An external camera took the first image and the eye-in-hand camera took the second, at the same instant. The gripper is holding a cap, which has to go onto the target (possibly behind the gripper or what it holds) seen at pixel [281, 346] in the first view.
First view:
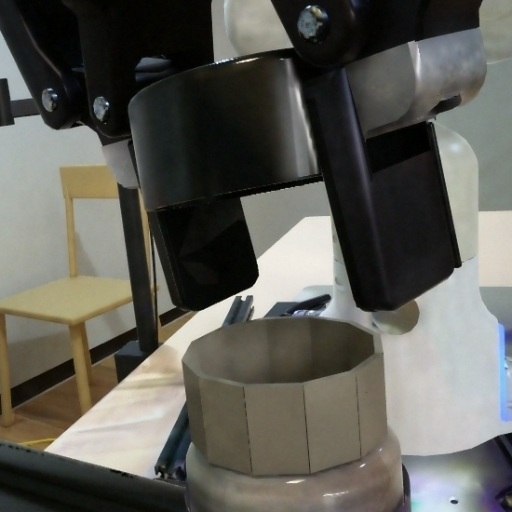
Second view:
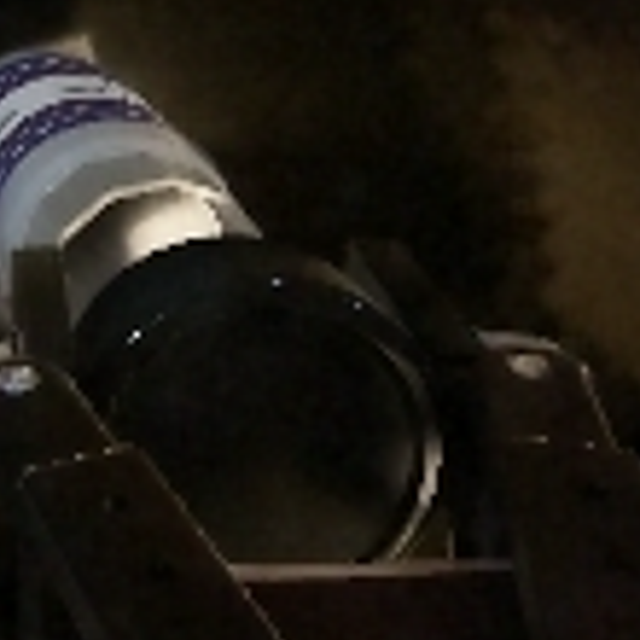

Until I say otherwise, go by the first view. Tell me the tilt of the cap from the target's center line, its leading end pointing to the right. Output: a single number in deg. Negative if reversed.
+3

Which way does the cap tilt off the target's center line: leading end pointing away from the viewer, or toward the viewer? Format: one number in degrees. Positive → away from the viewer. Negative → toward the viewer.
-9

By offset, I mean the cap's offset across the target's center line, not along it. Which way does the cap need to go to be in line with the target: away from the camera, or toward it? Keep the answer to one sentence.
It needs to go away from the camera.
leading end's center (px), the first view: (262, 195)
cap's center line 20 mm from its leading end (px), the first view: (247, 86)
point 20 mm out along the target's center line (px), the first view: (272, 247)
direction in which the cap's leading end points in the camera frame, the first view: [0.15, 0.99, 0.08]
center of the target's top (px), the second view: (157, 296)
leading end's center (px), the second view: (223, 392)
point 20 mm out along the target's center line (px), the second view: (196, 347)
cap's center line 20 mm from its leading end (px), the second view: (257, 458)
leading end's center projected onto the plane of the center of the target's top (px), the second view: (159, 307)
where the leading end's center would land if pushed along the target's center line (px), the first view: (276, 350)
